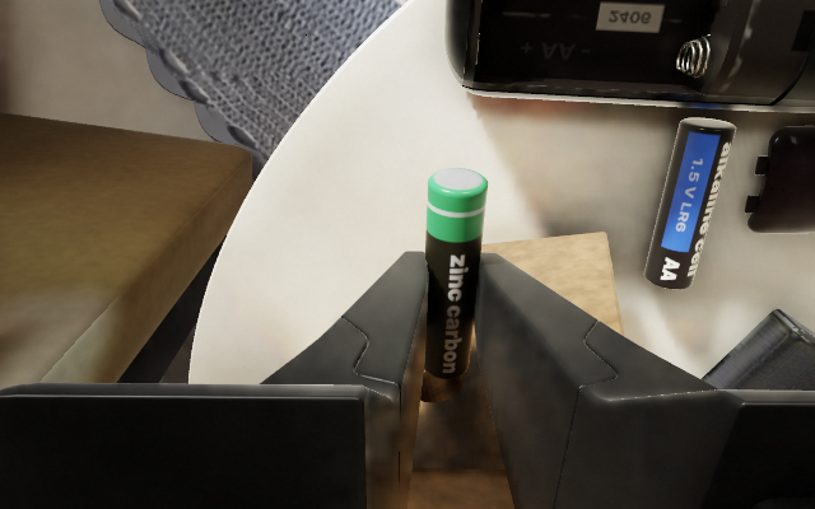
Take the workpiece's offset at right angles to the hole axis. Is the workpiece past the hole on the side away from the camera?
Yes
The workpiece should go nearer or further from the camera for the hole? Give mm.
Nearer, 1 mm.
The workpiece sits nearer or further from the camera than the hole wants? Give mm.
Further, 1 mm.
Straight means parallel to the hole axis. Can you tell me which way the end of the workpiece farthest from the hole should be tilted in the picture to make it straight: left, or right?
Left
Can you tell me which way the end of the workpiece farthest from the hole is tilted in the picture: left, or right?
Right
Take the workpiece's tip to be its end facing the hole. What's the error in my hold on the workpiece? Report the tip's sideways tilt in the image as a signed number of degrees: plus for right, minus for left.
-13°
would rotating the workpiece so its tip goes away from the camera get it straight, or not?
no
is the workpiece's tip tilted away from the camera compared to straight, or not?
yes
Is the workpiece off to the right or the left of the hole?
It's off to the right.
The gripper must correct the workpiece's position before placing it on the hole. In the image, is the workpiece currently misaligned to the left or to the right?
To the right
